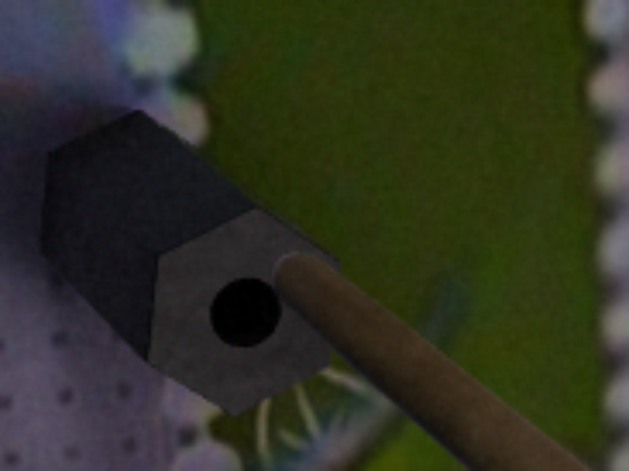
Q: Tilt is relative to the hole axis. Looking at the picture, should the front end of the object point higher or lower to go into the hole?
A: lower

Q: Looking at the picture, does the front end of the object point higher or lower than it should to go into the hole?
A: higher

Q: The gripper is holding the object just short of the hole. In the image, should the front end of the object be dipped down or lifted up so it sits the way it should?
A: down

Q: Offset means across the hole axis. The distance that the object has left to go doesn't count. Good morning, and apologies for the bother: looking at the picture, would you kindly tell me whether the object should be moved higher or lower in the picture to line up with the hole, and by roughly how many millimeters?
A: Lower, by 8.5 mm

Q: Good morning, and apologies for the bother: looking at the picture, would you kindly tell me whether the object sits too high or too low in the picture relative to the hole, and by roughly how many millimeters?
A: Too high, by 8.5 mm

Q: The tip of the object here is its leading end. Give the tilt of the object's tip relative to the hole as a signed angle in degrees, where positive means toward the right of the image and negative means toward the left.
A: -6.1°
